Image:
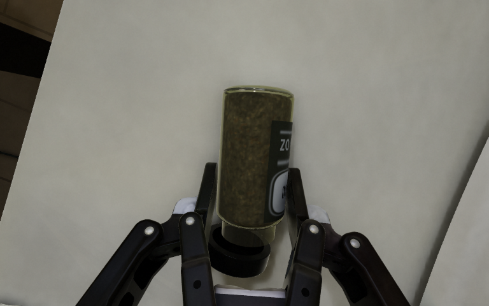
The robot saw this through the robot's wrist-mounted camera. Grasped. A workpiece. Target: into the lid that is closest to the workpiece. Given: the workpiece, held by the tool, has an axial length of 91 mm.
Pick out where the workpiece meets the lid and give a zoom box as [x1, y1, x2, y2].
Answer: [120, 0, 390, 270]
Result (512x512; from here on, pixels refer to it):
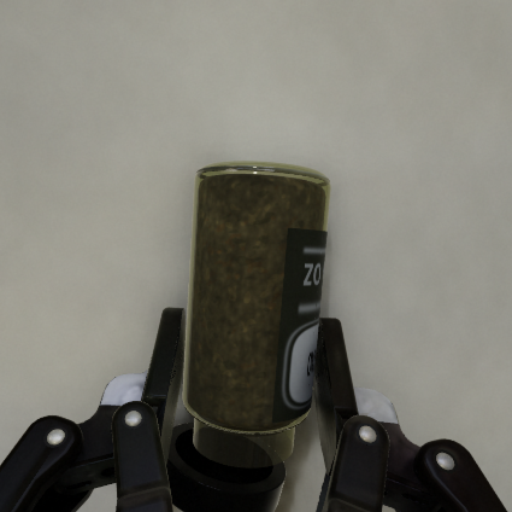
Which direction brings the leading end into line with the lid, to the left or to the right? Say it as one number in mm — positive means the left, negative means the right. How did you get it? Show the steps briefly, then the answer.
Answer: Leading end at (243, 441), lid at (224, 452)
Gap along the axis ≈ 5.9 mm
Pushed straight in, it lands at (238, 456)
Its miss has a component of 15.0 px to the right
Scale that way ≈ 2.88 px/mm
Offset = 15.0 / 2.88 = 5.2 mm
=> 5.2
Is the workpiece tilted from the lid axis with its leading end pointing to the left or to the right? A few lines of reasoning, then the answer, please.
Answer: Leading end at (243, 441)
50 mm back along its center line: (253, 298)
If it were straight, that would be at (281, 303)
The difference has a component of 27.5 px to the left
At about 3.02 px/mm, that's 27.5 / 3.02 = 9.1 mm
Its back end leans asin(9.1 / 50) = 10° that way, so its leading end points to the right
=> Right
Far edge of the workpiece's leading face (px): (247, 420)
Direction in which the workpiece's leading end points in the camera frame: [-0.07, 0.99, 0.13]
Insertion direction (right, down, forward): [-0.25, 0.96, 0.13]
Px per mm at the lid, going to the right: 2.9
